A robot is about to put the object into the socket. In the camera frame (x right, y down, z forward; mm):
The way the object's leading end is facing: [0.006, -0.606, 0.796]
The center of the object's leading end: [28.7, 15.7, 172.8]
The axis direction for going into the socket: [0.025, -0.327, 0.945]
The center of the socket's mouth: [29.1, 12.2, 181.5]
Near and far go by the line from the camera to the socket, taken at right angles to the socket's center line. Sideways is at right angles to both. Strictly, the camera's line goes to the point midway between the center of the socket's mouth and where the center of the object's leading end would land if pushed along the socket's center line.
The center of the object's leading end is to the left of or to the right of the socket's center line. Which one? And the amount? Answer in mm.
left, 0.3 mm
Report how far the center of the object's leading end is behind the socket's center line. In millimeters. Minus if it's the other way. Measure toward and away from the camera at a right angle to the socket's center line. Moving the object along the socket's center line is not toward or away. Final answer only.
+0.5
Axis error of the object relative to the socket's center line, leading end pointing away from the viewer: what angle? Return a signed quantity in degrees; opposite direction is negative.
-18
